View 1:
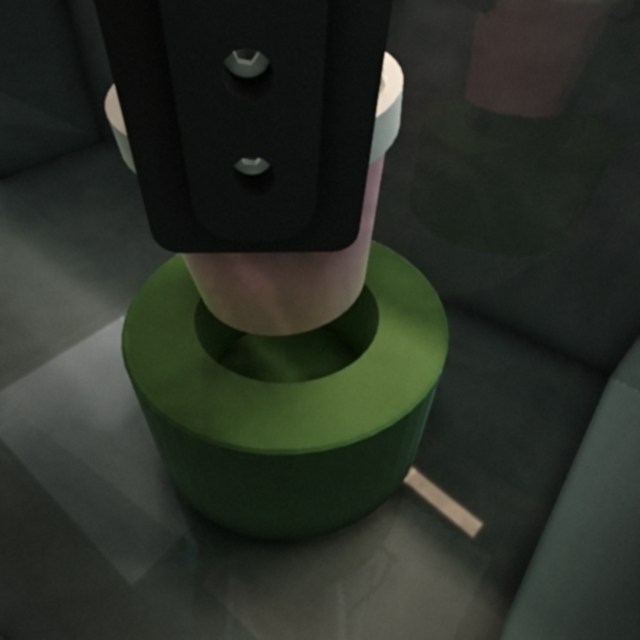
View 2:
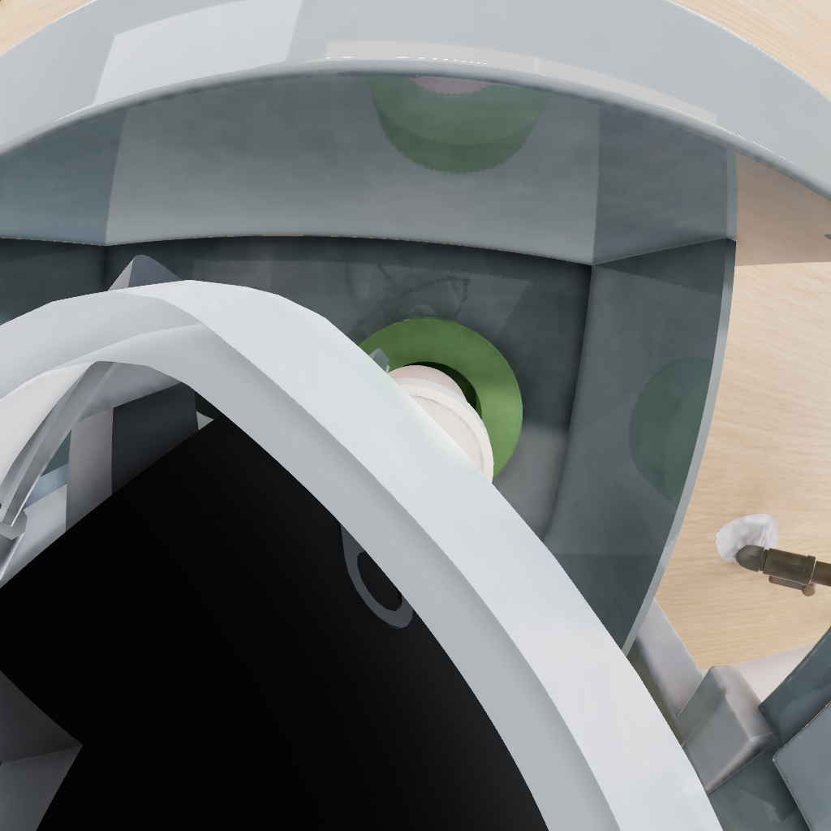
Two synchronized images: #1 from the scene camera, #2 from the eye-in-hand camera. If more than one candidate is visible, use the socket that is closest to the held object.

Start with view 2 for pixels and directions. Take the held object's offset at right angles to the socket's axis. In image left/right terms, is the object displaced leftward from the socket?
Yes

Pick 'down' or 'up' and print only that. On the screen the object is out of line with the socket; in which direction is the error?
up

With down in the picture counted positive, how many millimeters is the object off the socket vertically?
-3.2 mm

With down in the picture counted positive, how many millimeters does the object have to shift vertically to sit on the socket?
3.2 mm

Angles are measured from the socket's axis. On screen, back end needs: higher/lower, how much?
Higher, 5°
